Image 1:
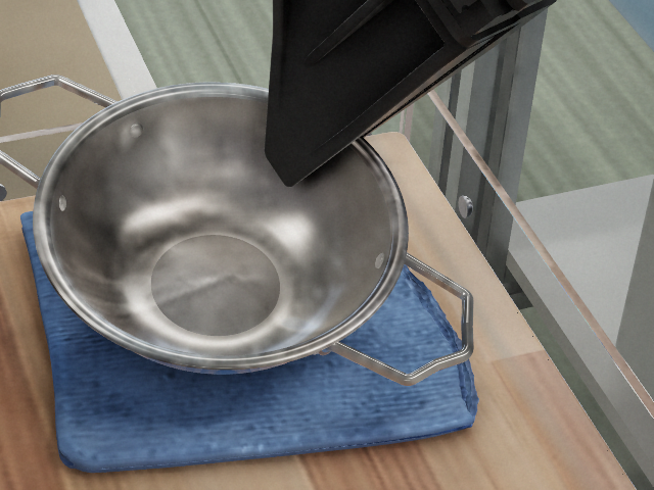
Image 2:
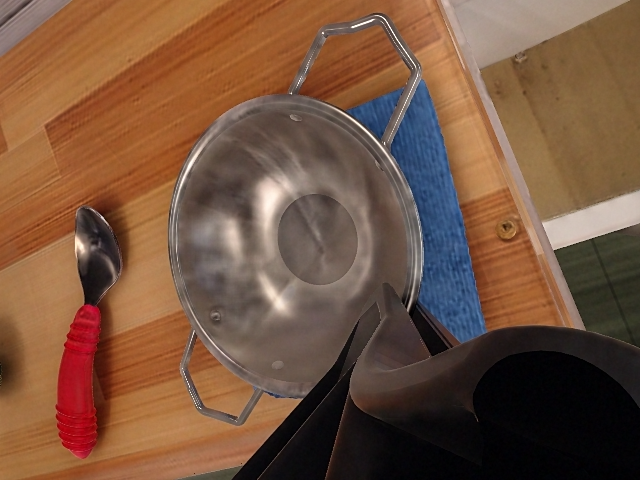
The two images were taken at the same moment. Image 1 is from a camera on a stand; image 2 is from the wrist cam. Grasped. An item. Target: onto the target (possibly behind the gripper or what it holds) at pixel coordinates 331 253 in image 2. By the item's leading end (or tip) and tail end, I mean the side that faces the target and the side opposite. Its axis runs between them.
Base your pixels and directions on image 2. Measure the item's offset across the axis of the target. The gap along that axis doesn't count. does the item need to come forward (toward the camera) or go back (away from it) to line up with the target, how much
forward, 1 mm
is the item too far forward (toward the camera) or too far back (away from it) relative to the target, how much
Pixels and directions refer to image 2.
too far back, 1 mm
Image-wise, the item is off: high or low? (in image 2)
High
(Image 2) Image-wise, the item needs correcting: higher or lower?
Lower
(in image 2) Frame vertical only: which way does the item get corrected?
Toward the bottom
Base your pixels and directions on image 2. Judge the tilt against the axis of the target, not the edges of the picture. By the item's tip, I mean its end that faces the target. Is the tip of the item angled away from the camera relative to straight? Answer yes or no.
no
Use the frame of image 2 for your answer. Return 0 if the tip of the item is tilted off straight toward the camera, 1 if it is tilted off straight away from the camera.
0
